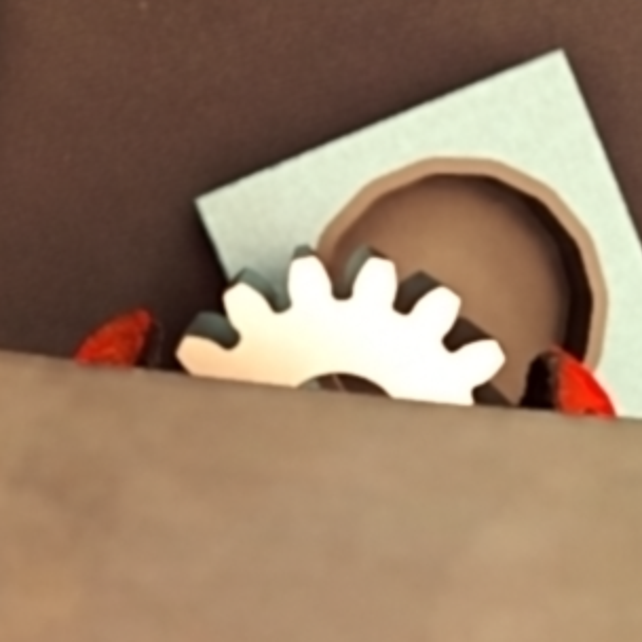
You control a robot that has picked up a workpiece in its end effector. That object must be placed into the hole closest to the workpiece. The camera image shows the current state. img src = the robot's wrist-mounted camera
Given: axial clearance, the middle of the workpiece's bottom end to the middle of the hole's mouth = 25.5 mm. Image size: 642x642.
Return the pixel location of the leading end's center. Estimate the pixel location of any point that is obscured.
x=331, y=397
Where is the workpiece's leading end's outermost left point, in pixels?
x=175, y=397
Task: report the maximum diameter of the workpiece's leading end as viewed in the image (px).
308 px
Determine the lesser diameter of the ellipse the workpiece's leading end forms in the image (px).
300 px
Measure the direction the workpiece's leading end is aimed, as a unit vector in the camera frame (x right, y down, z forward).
[-0.09, -0.03, 1.00]
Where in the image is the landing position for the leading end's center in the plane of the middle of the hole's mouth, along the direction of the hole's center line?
x=324, y=370
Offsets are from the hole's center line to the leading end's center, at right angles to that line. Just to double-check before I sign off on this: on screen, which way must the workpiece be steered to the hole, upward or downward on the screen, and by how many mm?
Upward, 9 mm
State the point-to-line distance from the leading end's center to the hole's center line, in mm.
23 mm
